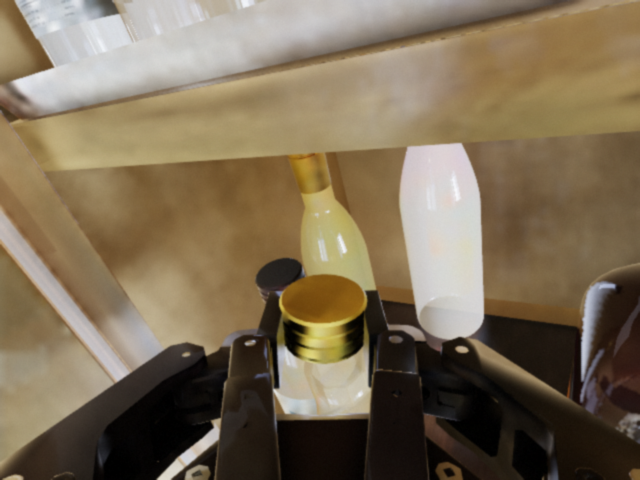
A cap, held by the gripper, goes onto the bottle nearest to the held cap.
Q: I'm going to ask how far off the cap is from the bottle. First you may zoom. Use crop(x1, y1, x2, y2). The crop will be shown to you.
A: crop(170, 220, 410, 460)
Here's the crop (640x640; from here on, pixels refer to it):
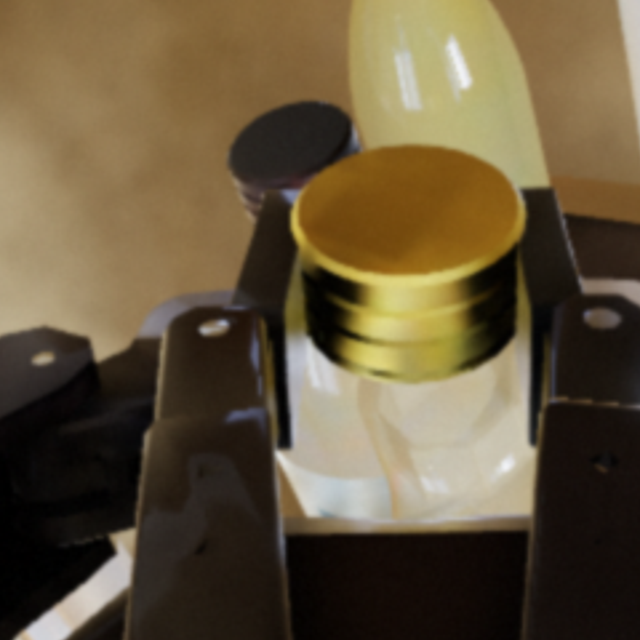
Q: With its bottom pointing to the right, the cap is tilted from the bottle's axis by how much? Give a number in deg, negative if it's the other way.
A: -13
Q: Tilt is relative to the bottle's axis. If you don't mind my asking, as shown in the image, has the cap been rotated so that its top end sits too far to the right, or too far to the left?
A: Its top end sits 13° too far to the right.
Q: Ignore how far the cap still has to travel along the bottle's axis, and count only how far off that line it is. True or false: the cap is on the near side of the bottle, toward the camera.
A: True
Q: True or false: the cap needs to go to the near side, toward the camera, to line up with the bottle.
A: False
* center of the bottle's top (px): (444, 378)
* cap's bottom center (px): (412, 302)
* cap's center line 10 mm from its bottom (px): (409, 250)
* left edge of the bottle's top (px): (357, 410)
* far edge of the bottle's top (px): (422, 315)
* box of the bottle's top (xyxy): [357, 309, 534, 458]
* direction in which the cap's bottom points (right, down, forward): [0.04, 0.89, 0.46]
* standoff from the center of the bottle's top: 29.7 mm
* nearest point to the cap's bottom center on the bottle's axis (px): (403, 259)
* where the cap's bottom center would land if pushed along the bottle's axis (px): (454, 422)
